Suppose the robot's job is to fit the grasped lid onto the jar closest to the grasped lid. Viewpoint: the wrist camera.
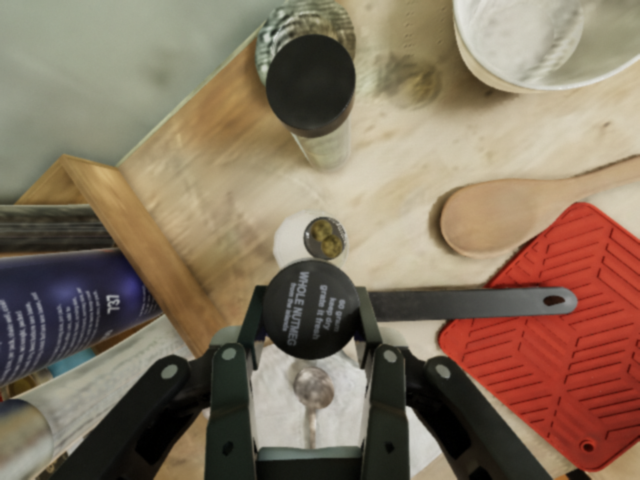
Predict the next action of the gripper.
Swing the grasped lid's rear end 12° left, pivoting on its leading end. Move the grasped lid 0.25 cm left and 2.99 cm up in the image. Then slide it straight on.
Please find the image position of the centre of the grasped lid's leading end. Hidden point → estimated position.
(310, 302)
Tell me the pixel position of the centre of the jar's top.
(309, 247)
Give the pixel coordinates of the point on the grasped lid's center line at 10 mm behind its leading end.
(311, 308)
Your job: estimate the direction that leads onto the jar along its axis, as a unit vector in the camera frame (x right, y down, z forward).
[0.14, -0.05, 0.99]
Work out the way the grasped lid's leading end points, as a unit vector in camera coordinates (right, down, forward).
[-0.07, -0.02, 1.00]
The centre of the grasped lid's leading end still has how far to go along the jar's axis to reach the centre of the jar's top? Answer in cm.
Unclear when looking along the axis: roughly 0.10 to 1.50 cm. A side view would settle it.
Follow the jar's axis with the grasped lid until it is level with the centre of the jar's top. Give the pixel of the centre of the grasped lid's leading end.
(313, 297)
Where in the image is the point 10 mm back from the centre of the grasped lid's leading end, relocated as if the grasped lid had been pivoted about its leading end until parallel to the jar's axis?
(307, 309)
